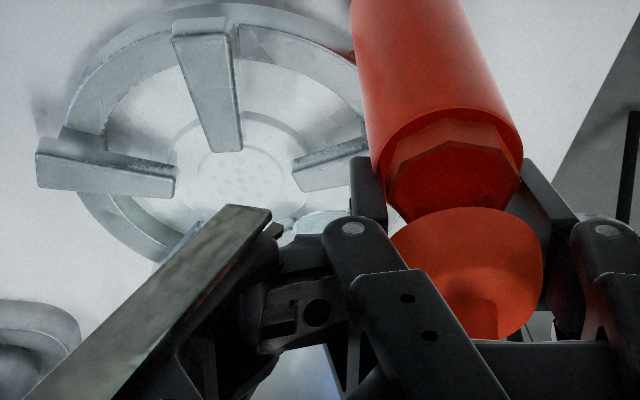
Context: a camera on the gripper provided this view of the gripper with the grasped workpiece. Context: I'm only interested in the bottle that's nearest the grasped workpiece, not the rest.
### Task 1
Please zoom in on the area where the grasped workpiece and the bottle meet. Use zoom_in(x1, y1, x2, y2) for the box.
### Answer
zoom_in(240, 20, 600, 380)
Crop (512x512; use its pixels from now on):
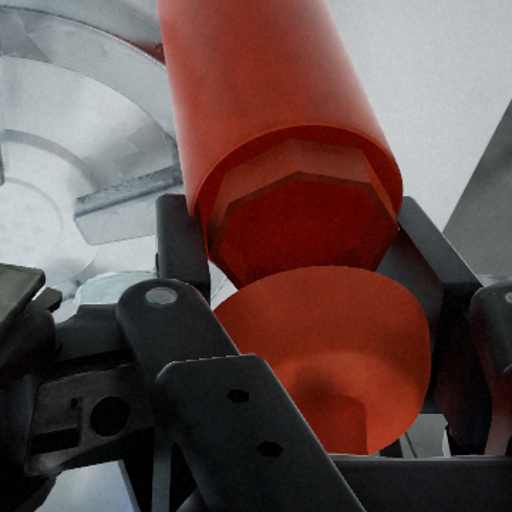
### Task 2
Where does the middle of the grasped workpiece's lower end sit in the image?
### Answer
(308, 346)
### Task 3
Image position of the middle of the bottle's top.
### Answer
(302, 242)
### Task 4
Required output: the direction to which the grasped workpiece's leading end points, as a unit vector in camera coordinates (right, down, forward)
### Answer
[-0.01, -0.70, 0.71]
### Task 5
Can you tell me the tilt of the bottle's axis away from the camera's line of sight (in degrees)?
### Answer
45 degrees
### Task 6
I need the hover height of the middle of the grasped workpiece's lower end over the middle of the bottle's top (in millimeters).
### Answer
14.1 mm
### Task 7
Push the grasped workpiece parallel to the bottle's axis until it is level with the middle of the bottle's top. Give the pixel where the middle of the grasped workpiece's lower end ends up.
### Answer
(296, 279)
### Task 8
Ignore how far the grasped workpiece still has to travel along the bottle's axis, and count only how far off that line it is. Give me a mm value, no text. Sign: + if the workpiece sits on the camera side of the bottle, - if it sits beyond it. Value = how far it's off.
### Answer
-8.0
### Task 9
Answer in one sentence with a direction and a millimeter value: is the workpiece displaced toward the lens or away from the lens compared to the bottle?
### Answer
It is displaced 8.0 mm away from the lens.
